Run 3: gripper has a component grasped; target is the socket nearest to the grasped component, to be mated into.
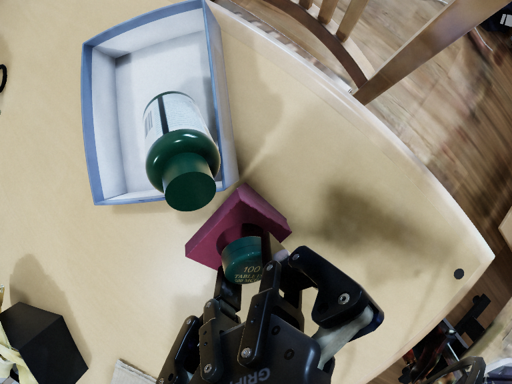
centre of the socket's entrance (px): (241, 243)
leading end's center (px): (245, 252)
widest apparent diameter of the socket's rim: 52 px
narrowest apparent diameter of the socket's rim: 37 px
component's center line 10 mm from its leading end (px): (248, 262)
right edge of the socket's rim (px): (266, 236)
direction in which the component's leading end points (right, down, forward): [-0.28, -0.62, 0.74]
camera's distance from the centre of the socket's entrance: 21.3 cm
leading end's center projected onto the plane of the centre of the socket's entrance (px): (242, 243)
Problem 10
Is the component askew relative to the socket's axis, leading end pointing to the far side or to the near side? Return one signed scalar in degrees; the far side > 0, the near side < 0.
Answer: -7.7
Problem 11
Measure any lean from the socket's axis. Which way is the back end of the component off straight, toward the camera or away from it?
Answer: Away from the camera, by 7.7°.
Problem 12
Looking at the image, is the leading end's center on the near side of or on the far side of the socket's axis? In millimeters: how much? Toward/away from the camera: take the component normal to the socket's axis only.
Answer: 0 mm
